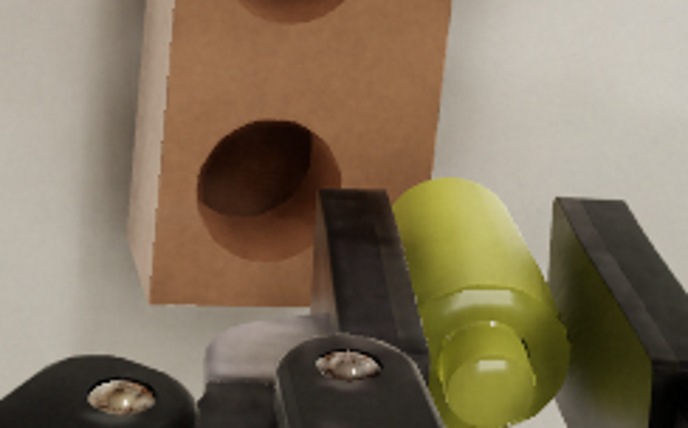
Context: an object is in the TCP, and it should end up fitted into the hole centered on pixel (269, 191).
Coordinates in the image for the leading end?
[446, 233]

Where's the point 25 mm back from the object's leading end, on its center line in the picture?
[484, 367]

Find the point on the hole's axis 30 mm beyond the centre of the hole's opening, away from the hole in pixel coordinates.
[325, 282]

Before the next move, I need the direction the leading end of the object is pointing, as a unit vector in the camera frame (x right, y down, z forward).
[0.03, -0.35, 0.94]

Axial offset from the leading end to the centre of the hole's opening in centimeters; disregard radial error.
2.79 cm

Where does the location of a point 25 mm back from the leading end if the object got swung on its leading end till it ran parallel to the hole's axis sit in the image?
[528, 327]

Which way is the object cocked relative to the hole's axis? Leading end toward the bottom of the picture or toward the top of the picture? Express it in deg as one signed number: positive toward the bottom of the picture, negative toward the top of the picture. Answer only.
-10

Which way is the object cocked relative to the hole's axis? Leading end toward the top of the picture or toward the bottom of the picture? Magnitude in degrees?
Up, 10°

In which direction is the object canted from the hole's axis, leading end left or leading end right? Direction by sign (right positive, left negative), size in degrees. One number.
10

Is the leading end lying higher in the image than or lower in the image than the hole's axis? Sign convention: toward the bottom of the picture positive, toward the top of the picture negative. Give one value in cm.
-0.43

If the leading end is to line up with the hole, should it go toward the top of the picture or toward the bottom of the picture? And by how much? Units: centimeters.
Down, 0.43 cm
